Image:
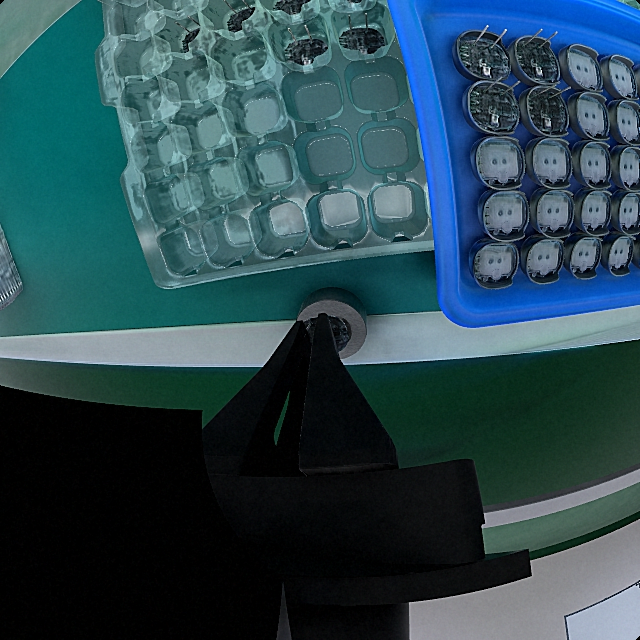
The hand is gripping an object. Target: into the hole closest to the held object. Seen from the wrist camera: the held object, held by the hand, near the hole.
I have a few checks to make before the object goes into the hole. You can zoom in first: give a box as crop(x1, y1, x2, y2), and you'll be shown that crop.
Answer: crop(240, 200, 420, 380)
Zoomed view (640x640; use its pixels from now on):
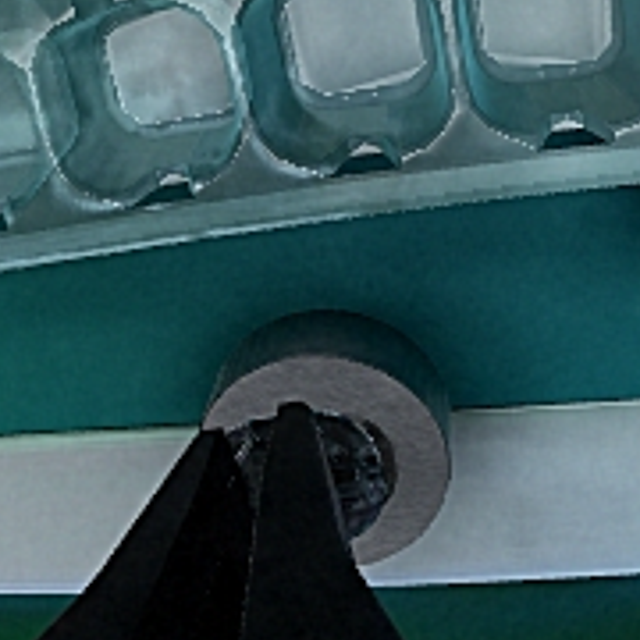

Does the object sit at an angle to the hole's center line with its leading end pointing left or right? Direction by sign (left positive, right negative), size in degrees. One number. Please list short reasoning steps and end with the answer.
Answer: Leading end at (295, 482)
10 mm back along its center line: (288, 517)
If it were straight, that would be at (286, 525)
The difference has a component of 0.5 px right
At about 7.73 px/mm, that's 0.5 / 7.73 = 0.1 mm
Its tail end leans asin(0.1 / 10) = 1° that way, so its leading end points left
=> 1

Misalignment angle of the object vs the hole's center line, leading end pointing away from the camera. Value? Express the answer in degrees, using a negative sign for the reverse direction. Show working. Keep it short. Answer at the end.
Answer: Leading end at (295, 482)
10 mm back along its center line: (288, 517)
If it were straight, that would be at (286, 525)
The difference has a component of 7.9 px towards the camera
At about 6.21 px/mm, that's 7.9 / 6.21 = 1.3 mm
Its tail end leans asin(1.3 / 10) = 7° that way, so its leading end points away from the camera
=> 7

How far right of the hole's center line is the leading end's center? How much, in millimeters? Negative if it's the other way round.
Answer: -3.6

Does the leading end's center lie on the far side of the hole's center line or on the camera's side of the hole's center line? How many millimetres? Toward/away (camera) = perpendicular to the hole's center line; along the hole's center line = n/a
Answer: Camera's side, 22.1 mm

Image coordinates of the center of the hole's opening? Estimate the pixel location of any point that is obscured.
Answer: (321, 469)

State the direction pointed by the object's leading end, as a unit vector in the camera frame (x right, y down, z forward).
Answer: [0.10, -0.40, 0.91]

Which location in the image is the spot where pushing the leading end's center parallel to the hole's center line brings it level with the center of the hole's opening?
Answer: (321, 357)
